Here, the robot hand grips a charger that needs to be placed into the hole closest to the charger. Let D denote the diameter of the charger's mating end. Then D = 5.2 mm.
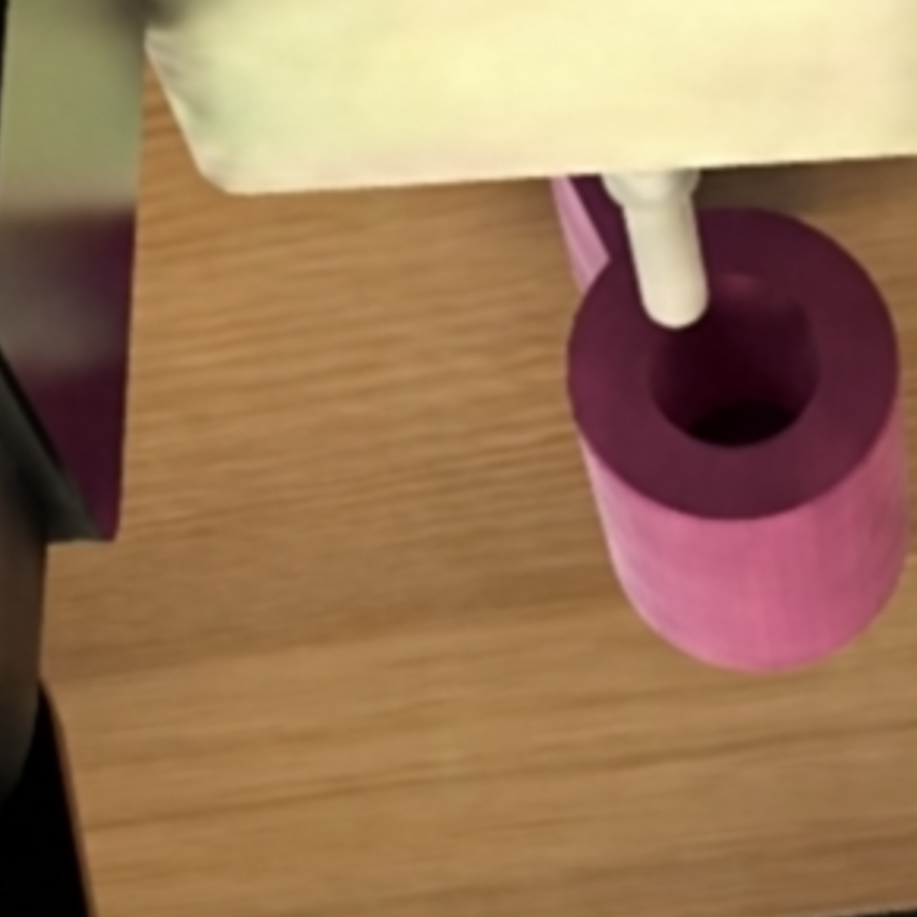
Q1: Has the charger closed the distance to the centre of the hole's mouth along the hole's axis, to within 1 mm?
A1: No
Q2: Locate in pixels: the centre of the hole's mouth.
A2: (731, 359)
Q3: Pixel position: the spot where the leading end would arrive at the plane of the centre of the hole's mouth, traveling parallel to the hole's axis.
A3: (681, 329)
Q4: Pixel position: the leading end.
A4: (675, 295)
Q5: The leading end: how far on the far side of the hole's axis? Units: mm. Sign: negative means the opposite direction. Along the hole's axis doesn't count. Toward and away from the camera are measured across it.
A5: 2.3
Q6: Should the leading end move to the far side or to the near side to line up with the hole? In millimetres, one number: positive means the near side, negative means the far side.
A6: 2.3
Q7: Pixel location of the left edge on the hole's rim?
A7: (642, 374)
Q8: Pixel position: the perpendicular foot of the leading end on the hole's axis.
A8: (725, 325)
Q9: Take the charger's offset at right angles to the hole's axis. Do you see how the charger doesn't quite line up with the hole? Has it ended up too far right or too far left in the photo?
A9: It's ended up too far left.
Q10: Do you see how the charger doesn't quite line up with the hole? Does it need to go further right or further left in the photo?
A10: It needs to go further right.
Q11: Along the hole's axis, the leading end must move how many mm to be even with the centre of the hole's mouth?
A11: 4.8 mm
